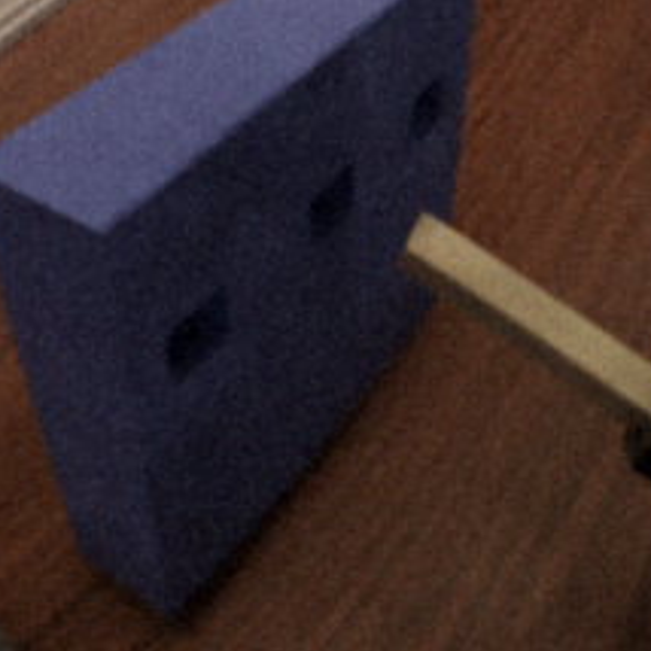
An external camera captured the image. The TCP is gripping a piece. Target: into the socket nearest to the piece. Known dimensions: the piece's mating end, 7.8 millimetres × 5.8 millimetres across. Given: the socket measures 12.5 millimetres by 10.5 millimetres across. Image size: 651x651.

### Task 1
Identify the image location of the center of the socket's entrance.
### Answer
[332, 206]
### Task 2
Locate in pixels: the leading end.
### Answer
[406, 236]
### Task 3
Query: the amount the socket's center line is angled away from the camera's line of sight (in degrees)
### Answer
67
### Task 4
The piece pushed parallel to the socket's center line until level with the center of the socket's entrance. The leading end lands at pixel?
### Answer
[332, 206]
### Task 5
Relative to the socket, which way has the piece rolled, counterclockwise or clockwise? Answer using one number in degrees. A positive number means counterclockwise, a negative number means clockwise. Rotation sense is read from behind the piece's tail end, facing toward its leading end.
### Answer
8
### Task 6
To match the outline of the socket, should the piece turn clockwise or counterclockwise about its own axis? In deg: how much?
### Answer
8° clockwise
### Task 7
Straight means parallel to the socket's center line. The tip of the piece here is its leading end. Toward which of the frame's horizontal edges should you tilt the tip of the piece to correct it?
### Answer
Toward the bottom edge
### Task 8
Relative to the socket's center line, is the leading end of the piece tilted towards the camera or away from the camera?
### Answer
Towards
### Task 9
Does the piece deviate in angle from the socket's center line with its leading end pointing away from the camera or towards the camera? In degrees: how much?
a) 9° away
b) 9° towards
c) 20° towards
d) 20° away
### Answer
b
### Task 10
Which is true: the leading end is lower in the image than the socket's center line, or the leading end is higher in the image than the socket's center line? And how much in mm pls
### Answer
0.0 mm
